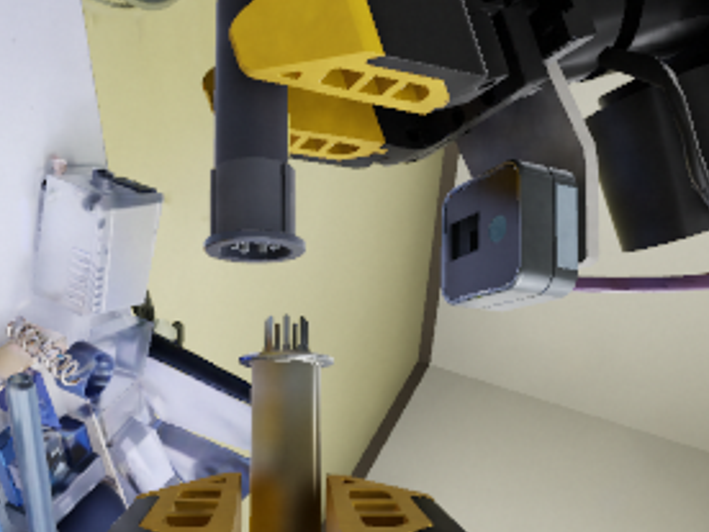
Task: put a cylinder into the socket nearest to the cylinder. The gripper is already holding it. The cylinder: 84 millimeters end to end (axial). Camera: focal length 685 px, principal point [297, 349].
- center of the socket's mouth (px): [254, 252]
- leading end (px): [286, 318]
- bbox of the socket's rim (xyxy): [218, 242, 290, 260]
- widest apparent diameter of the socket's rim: 72 px
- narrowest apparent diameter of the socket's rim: 18 px
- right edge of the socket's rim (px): [291, 252]
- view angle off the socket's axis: 75.9°
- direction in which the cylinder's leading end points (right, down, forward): [0.00, -0.98, 0.18]
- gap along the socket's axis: 18.5 mm
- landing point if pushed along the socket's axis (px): [286, 259]
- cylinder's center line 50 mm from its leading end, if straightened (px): [286, 484]

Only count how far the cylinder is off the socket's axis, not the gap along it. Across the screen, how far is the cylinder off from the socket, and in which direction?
9.5 mm to the right

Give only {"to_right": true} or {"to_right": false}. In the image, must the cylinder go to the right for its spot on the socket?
{"to_right": false}

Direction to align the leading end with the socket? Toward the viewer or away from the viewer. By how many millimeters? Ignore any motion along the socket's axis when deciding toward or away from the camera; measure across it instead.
Hard to tell from this view: somewhere between 18.0 mm toward and 5.0 mm toward. A closer look or another angle would help.

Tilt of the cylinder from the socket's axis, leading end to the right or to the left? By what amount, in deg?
right, 0.5°
